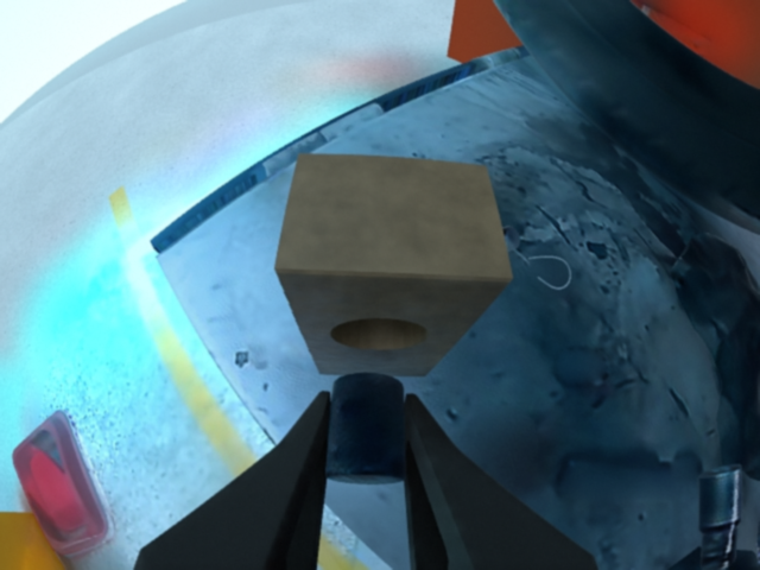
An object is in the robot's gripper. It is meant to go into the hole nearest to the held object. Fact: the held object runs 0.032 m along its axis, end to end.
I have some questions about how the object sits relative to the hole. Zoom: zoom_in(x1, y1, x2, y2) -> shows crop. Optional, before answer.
zoom_in(270, 300, 500, 530)
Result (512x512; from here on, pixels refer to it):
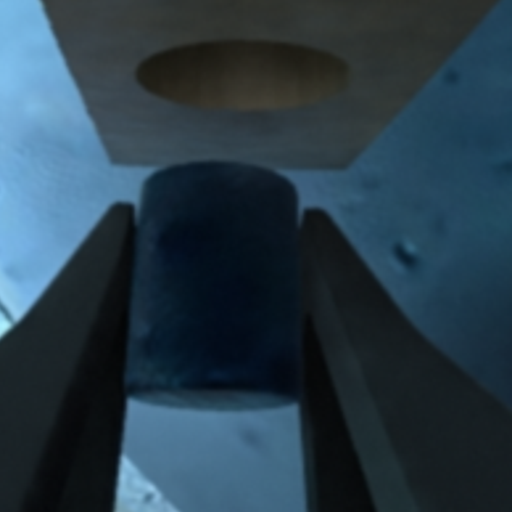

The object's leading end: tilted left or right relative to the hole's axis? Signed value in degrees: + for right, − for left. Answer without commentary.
1

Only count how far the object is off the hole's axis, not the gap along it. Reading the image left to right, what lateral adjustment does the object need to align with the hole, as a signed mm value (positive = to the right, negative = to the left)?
+3.4 mm

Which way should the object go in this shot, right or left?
It should go right.

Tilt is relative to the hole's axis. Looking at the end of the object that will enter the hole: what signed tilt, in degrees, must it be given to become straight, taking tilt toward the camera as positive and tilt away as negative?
13°

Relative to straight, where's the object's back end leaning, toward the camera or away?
It's leaning toward the camera.

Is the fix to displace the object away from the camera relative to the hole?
No

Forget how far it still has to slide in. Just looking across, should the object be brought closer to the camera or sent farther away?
closer
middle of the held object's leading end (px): (219, 193)
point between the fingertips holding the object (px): (217, 236)
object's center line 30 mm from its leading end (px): (213, 390)
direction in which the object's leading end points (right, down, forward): [0.01, -0.76, 0.65]

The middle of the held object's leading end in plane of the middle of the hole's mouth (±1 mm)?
no
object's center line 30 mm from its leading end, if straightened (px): (216, 391)
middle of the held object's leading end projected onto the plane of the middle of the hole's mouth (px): (220, 120)
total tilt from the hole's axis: 13 deg
